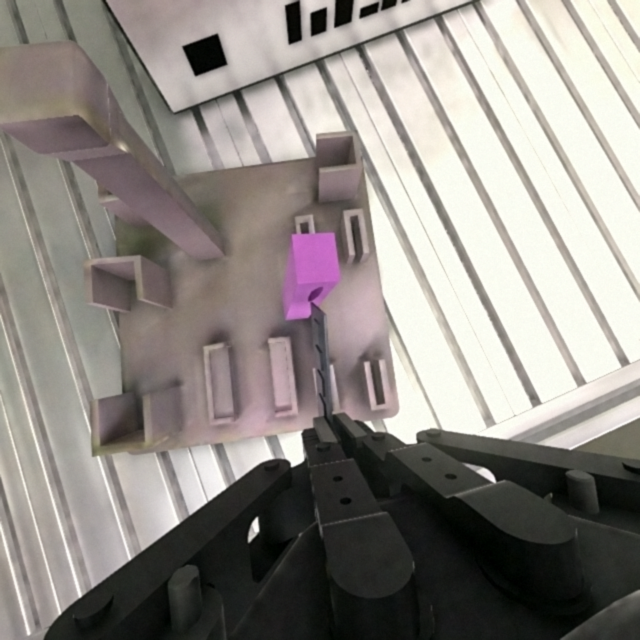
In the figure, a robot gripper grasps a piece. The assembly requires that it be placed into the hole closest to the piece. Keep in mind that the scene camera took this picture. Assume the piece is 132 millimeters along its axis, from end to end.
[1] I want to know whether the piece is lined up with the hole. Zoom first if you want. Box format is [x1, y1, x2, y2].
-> [190, 230, 460, 500]
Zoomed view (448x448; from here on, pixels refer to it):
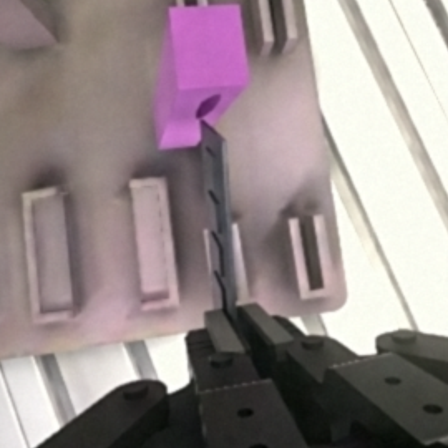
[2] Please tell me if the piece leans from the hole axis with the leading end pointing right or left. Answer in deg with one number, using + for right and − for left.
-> 3.3
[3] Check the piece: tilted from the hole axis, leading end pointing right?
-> Yes
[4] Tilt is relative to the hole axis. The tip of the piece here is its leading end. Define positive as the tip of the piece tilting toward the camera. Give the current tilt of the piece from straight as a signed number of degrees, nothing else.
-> 21.9
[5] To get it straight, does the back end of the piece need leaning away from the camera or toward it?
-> Toward the camera
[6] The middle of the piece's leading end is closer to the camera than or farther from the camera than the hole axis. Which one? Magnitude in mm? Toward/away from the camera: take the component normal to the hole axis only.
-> Hard to tell from this view: somewhere between 9.0 mm closer and 1.0 mm farther. A closer look or another angle would help.
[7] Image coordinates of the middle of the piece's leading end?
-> (211, 129)
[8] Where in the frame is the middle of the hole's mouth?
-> (206, 107)
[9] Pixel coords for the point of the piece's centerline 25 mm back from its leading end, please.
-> (216, 211)
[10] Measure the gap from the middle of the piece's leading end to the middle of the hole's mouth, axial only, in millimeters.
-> 7.5
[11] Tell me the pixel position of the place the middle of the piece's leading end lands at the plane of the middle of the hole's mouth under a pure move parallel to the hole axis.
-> (208, 103)
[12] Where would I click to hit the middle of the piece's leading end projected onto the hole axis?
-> (209, 132)
